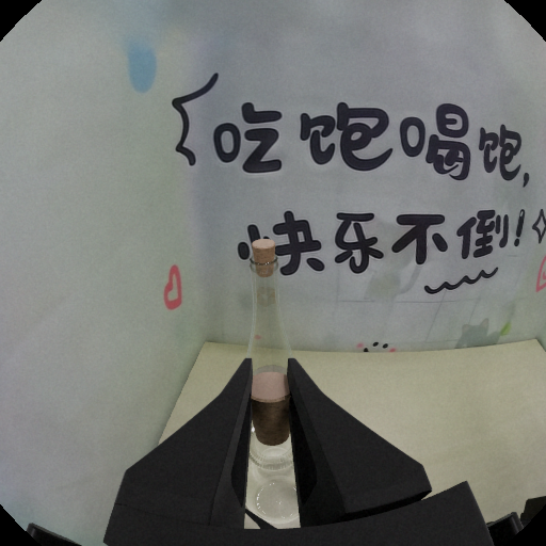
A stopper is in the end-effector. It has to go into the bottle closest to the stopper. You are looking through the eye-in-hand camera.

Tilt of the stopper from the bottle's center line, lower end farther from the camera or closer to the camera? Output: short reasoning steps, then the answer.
Lower end at (272, 434)
30 mm back along its center line: (270, 390)
If it were straight, that would be at (270, 408)
The difference has a component of 19.6 px farther from the camera
At about 1.93 px/mm, that's 19.6 / 1.93 = 10.2 mm
Its back end leans asin(10.2 / 30) = 20° that way, so its lower end points closer to the camera
=> closer

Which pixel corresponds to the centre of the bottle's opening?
(273, 438)

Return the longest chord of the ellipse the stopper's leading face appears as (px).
33

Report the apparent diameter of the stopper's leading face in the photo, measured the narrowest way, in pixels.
23

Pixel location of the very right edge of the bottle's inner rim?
(294, 436)

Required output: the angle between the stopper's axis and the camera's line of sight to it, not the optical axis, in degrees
42

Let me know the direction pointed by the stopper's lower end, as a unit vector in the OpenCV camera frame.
[0.03, 0.98, 0.18]

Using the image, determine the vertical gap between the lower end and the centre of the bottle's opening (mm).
5.9

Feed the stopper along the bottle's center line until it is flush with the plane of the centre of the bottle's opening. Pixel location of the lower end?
(273, 438)

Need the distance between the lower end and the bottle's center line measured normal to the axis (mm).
0.4
